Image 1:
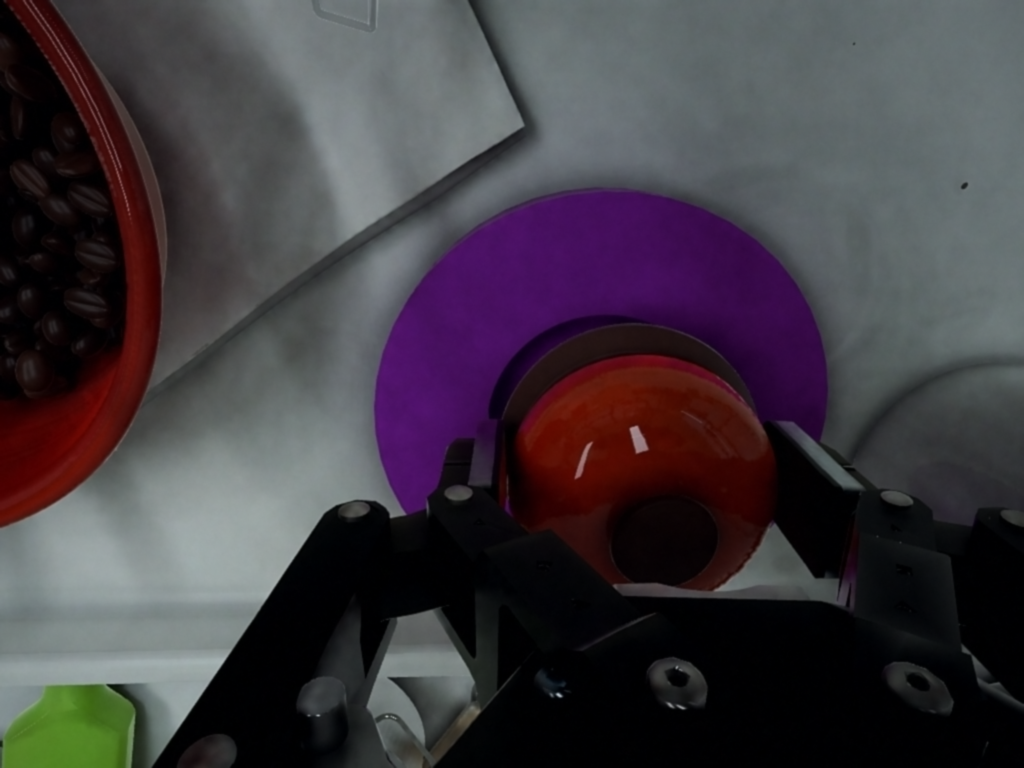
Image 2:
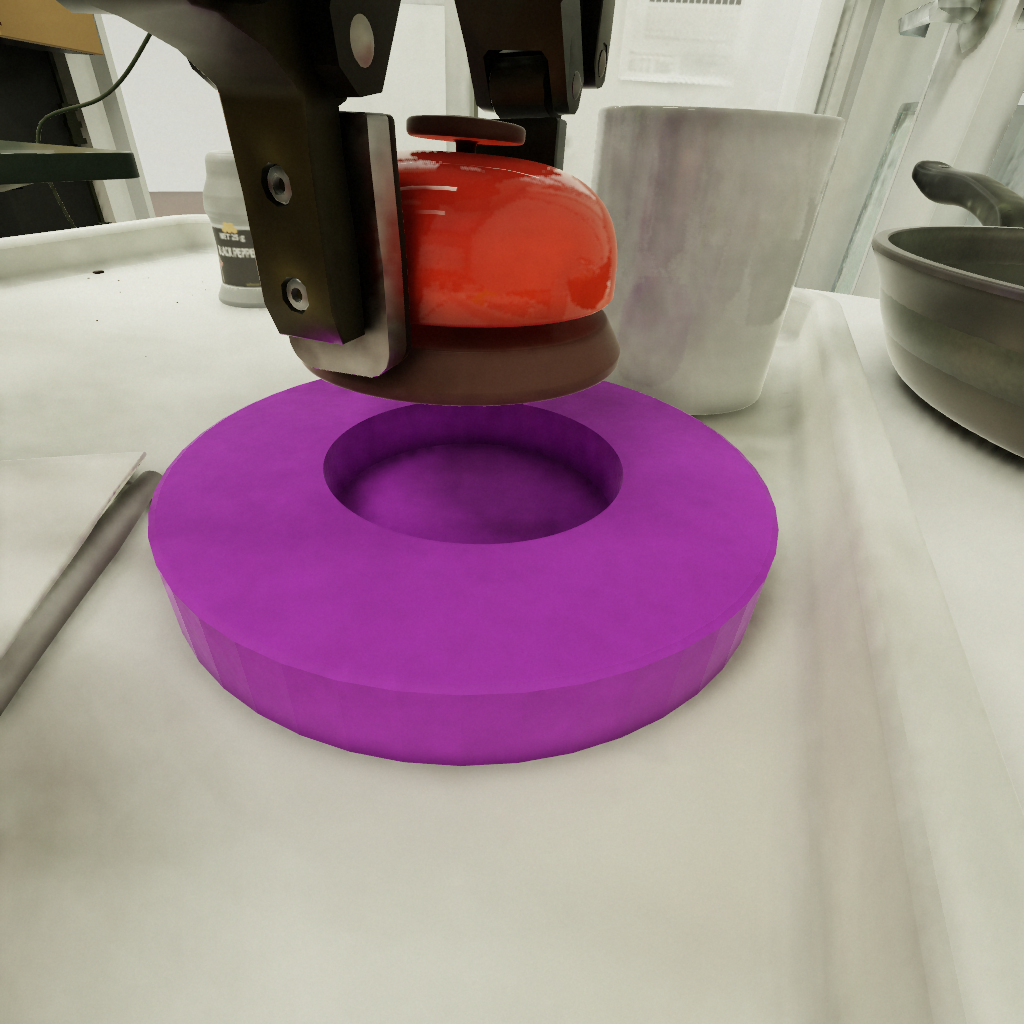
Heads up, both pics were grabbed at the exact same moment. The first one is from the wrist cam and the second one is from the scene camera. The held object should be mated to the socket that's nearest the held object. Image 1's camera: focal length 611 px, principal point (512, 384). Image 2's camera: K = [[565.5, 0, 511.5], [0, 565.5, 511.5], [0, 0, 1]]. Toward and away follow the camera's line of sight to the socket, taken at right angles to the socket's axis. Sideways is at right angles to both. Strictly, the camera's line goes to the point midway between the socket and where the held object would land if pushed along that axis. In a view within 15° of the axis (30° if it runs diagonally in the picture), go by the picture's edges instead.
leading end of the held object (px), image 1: (624, 448)
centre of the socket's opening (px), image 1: (599, 427)
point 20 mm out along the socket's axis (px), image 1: (609, 457)
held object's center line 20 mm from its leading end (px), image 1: (639, 485)
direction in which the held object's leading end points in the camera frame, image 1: [-0.01, -0.35, 0.94]
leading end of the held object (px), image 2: (462, 350)
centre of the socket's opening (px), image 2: (475, 457)
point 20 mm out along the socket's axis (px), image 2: (476, 380)
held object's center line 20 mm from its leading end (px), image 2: (461, 257)
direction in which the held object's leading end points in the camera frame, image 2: [-0.04, 0.84, 0.54]
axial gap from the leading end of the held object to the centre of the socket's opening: 25.1 mm
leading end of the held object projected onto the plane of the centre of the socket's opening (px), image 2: (462, 447)
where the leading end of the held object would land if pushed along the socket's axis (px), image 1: (610, 411)

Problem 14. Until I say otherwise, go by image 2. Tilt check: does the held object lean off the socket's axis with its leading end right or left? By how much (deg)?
0 degrees

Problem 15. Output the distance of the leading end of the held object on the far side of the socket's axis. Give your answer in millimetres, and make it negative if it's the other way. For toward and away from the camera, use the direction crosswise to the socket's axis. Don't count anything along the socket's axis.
5.1

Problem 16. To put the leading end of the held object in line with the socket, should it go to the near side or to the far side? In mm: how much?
5.1 mm to the near side

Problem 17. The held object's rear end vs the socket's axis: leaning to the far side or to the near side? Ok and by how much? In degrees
1 degree to the far side

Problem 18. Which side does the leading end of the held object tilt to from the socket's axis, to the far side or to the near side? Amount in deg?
1 degree to the near side

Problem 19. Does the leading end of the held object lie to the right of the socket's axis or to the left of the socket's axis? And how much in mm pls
3.4 mm left

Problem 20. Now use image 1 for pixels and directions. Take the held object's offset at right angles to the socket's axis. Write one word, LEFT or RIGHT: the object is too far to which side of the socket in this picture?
RIGHT

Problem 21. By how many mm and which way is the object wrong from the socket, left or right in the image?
4.7 mm right
